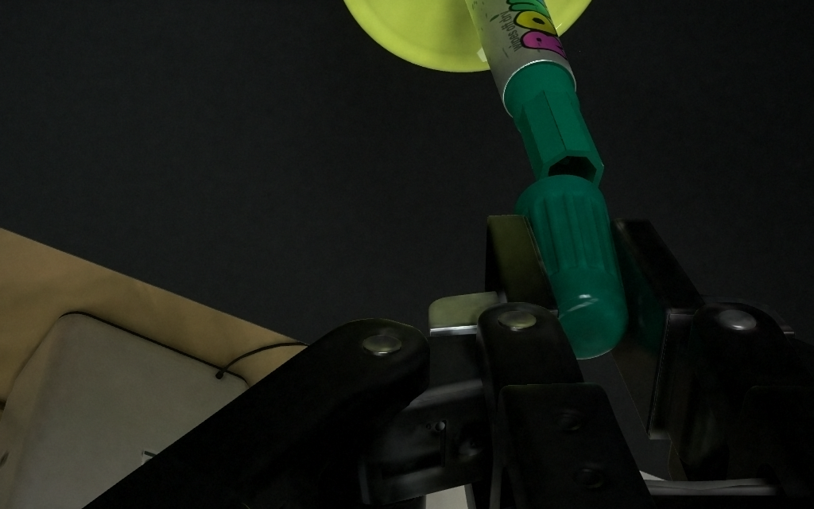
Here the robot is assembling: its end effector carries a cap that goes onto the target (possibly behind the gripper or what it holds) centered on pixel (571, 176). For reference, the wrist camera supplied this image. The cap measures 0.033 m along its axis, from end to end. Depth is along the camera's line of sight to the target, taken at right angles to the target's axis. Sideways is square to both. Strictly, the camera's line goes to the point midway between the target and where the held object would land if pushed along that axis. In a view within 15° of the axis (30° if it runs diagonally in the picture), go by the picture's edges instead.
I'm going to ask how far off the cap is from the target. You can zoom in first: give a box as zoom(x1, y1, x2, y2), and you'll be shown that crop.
zoom(430, 80, 760, 410)
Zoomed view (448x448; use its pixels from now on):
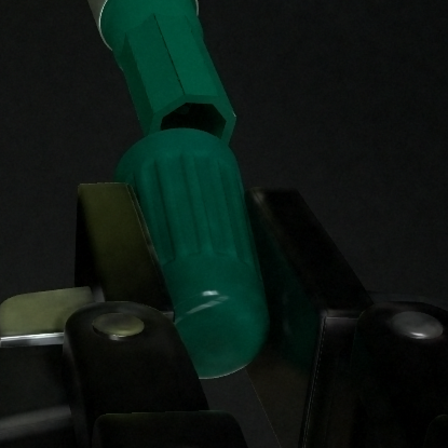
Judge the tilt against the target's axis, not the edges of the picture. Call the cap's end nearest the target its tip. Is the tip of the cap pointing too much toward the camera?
No
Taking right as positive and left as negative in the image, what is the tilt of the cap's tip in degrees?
4°
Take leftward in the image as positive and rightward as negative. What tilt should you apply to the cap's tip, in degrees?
4°
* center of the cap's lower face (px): (174, 179)
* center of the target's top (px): (191, 130)
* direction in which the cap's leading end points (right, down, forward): [0.00, -0.62, 0.78]
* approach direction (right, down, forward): [-0.09, -0.65, 0.76]
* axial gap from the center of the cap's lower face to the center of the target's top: 9 mm
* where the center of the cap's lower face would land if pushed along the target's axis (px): (160, 138)
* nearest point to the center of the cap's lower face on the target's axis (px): (206, 171)
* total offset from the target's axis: 5 mm
